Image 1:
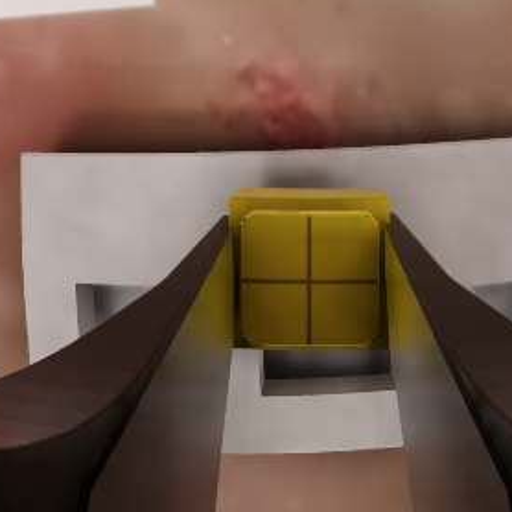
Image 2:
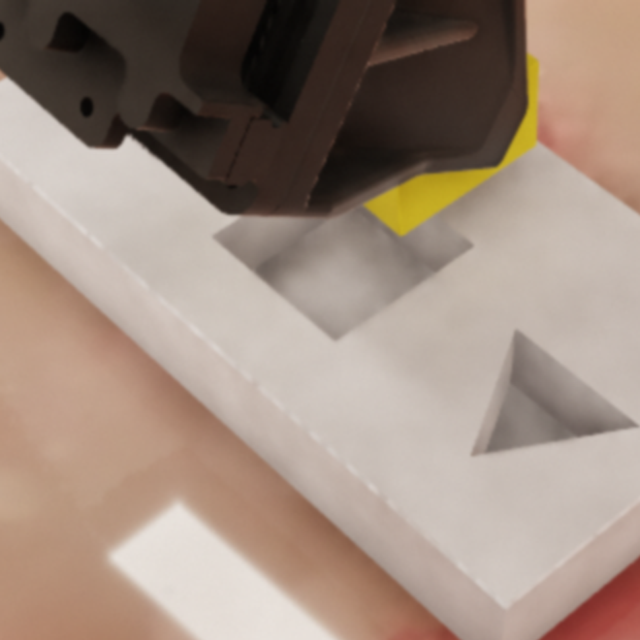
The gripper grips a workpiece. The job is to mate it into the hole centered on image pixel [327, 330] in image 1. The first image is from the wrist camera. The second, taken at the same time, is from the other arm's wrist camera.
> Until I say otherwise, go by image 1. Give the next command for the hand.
Swing the workpiece's tail end 4 degrees up in the image, pivoting on its leading end. Twist it 3 degrees counterclockwise, as seen from its tail end. Move the workpiece 4.0 mm right and 19.2 mm down in the image. Then guide it straight in.
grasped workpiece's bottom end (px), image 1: (310, 257)
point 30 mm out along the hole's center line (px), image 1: (331, 364)
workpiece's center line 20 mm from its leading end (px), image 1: (309, 277)
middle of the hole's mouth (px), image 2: (342, 241)
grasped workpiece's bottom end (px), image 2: (411, 143)
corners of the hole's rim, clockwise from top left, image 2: (210, 236), (349, 148), (475, 245), (335, 342)
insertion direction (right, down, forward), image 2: [0.00, 0.54, 0.84]
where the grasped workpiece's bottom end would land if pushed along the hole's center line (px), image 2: (410, 179)
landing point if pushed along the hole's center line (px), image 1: (310, 253)
